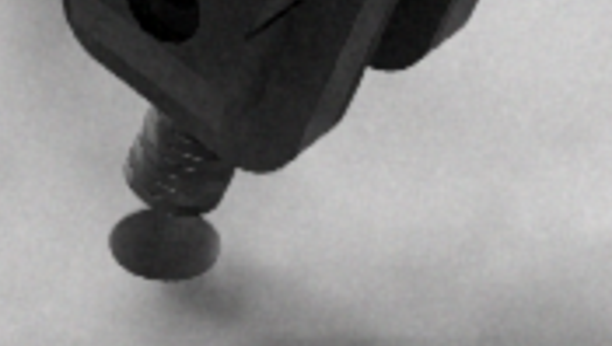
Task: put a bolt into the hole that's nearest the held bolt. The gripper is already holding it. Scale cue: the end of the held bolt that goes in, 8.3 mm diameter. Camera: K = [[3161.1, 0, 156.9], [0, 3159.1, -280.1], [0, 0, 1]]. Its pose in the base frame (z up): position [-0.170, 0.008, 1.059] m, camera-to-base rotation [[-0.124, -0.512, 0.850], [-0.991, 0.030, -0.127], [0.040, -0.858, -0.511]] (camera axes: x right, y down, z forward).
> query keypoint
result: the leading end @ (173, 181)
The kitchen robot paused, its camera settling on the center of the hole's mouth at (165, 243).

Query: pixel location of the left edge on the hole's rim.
(110, 240)
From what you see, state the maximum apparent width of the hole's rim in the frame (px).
110 px
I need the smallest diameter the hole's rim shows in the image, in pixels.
72 px
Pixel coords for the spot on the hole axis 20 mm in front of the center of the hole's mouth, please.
(176, 42)
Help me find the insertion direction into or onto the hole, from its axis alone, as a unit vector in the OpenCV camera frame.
[-0.04, 0.86, 0.51]
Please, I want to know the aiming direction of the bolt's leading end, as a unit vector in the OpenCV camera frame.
[-0.31, 0.77, 0.56]
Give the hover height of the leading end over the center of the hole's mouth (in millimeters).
6.5 mm
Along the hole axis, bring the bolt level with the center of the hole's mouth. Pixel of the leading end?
(169, 244)
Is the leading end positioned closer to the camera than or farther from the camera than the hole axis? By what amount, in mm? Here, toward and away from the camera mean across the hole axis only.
Closer, 0.2 mm
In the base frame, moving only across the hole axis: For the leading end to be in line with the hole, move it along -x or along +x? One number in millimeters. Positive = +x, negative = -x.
0.2
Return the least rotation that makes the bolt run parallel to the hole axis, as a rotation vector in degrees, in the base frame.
[-15, 7, 0]
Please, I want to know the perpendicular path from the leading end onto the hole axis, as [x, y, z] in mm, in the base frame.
[0.2, 0.3, 0.0]
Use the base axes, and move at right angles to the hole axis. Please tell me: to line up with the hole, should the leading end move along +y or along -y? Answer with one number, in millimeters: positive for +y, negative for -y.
0.3
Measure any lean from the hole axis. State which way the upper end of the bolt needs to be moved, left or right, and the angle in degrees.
Left, 16 degrees
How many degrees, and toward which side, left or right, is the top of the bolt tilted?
16 degrees, right
